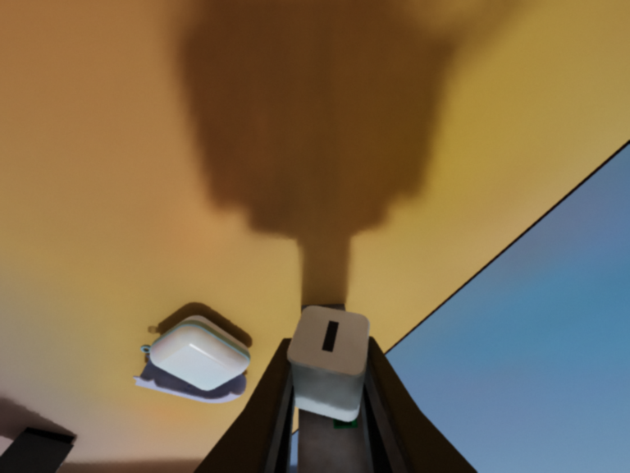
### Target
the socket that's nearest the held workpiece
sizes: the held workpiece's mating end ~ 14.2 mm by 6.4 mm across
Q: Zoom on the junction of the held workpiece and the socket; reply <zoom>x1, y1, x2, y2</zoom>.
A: <zoom>260, 330, 390, 460</zoom>
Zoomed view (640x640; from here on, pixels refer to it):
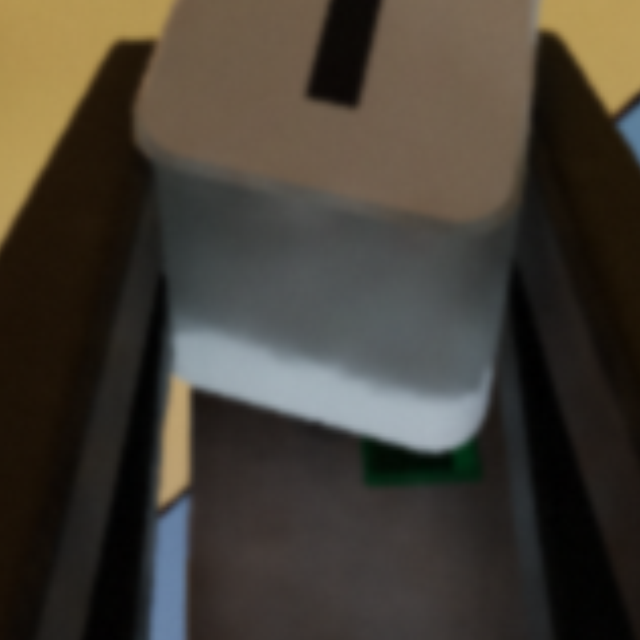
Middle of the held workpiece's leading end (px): (335, 353)
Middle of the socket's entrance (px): (409, 363)
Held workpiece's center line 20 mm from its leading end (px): (342, 223)
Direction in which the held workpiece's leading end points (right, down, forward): [0.00, 0.86, 0.51]
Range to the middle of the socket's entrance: 13.2 cm
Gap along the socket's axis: 1.0 mm
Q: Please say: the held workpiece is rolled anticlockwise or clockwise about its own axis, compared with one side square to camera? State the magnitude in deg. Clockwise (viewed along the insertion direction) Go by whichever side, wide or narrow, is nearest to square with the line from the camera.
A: 9 degrees clockwise
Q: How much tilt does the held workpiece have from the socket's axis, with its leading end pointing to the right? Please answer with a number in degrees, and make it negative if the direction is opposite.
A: 0
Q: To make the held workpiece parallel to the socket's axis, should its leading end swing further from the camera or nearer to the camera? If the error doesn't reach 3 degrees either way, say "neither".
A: neither
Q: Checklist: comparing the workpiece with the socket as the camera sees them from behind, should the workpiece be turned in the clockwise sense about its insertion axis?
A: No
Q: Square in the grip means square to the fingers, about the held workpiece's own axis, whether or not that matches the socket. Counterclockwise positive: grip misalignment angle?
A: -14°
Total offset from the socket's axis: 6.6 mm
